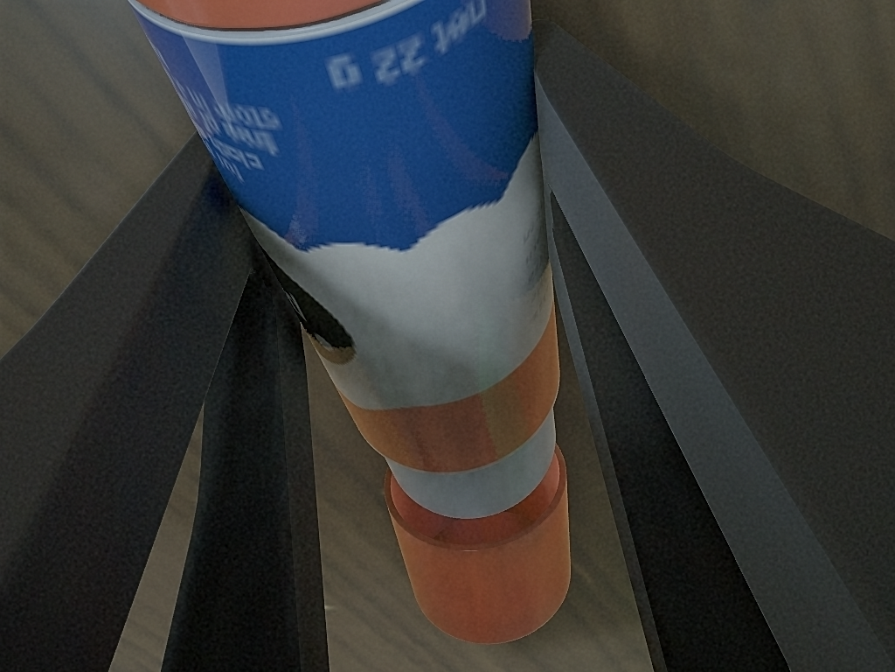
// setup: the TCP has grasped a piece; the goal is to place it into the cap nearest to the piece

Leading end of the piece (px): (470, 438)
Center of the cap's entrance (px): (474, 474)
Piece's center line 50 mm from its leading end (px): (401, 202)
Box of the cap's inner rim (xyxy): [390, 413, 559, 544]
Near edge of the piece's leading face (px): (485, 517)
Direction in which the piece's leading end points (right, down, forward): [0.15, 0.54, 0.83]
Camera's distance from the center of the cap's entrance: 12.5 cm
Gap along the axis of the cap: 0.75 cm
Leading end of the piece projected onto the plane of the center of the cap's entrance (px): (476, 472)
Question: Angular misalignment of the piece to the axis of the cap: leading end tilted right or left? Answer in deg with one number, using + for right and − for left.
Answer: 3.2
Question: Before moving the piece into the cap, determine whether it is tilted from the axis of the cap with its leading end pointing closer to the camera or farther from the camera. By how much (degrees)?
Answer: Farther, 17.4 deg
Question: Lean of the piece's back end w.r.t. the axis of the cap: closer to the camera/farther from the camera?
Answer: Closer
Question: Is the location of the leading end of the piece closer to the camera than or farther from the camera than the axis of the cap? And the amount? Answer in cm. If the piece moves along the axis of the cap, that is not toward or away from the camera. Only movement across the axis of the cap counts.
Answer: Farther, 0.02 cm
